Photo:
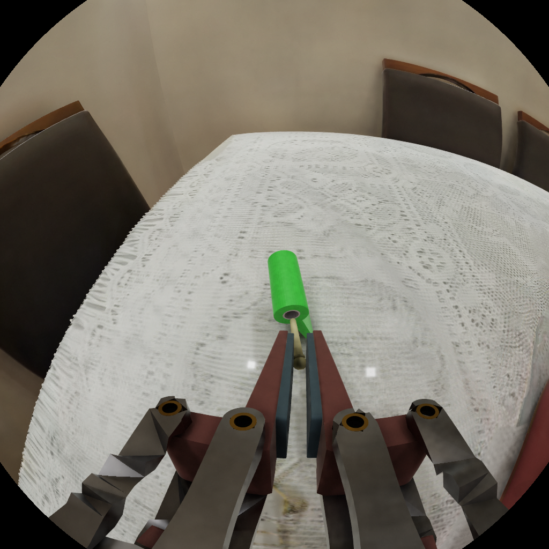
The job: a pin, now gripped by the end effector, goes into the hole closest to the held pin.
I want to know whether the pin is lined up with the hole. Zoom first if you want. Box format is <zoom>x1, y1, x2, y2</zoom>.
<zoom>260, 280, 360, 380</zoom>
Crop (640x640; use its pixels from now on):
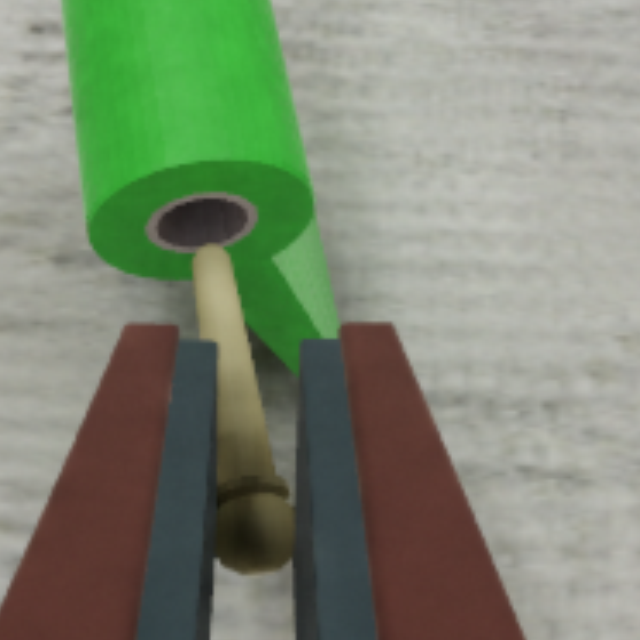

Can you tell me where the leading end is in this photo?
(209,251)

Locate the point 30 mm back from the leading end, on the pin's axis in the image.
(261,570)

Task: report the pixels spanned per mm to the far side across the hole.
5.8

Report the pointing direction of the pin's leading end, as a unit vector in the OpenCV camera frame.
[-0.10, -0.74, 0.67]

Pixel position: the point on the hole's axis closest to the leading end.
(204,239)

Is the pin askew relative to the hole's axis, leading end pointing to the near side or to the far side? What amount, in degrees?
0°

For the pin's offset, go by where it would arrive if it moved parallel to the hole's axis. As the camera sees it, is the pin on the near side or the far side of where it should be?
the far side

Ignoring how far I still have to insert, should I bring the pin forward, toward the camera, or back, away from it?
I should bring it forward.

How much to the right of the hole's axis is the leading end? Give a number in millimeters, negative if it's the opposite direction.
0.3
